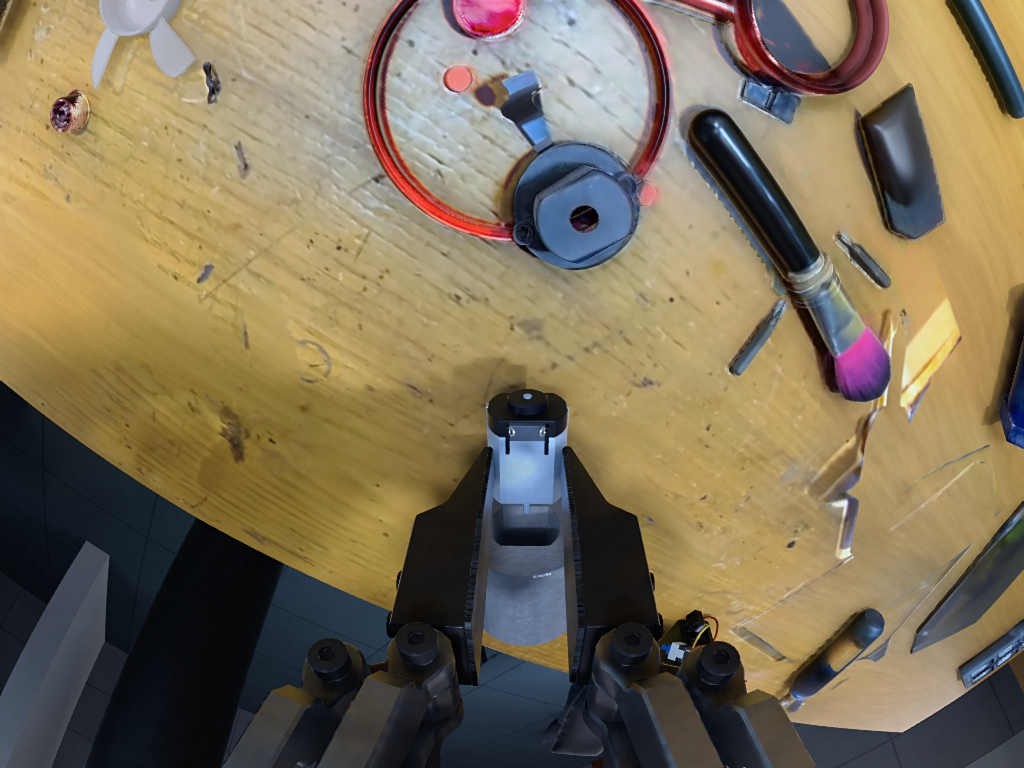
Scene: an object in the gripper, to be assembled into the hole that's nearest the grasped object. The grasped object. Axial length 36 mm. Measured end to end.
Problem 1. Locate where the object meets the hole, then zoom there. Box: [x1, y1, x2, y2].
[390, 380, 660, 650]
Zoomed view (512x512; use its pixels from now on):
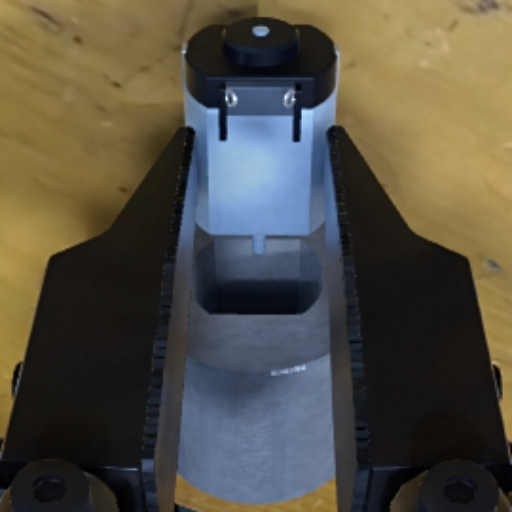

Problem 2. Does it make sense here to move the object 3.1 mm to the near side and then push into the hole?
No. That move goes the wrong way. Tilt the object's back end 7° to the near side, pivoting on its leading end. Shift the object 3.1 mm to the far side. Then guide it straight in.
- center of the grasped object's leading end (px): (258, 250)
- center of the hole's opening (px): (256, 275)
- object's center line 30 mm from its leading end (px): (260, 71)
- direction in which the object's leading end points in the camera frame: [0.01, 0.90, 0.43]
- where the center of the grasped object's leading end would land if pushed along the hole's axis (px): (259, 290)
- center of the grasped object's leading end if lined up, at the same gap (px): (256, 236)
